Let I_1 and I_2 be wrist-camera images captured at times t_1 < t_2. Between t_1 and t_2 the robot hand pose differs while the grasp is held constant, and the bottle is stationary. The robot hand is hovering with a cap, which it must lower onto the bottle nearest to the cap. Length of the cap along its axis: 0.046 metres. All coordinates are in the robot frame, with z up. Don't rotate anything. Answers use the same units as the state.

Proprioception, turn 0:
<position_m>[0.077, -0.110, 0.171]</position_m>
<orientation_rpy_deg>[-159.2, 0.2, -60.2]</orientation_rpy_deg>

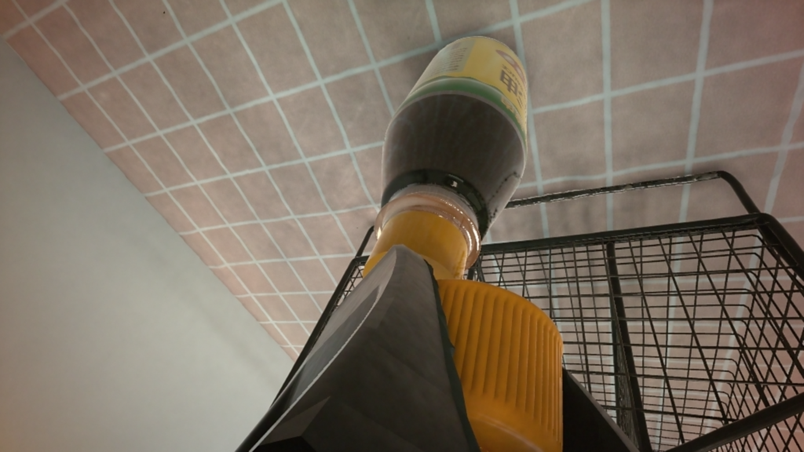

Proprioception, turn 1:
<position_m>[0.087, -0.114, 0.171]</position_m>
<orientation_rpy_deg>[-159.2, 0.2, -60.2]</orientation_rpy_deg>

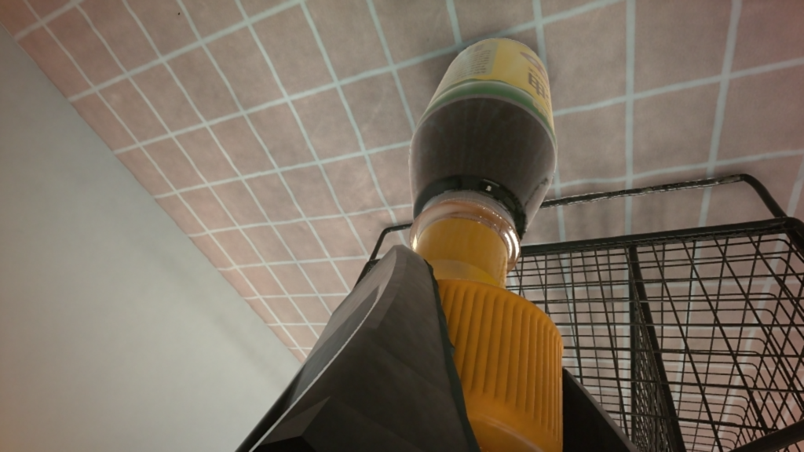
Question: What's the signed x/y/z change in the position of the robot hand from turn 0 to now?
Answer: [0.010, -0.004, 0.000]
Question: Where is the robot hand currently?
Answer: [0.087, -0.114, 0.171]
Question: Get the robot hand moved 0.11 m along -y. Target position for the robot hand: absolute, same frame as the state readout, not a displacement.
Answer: [0.087, -0.224, 0.171]
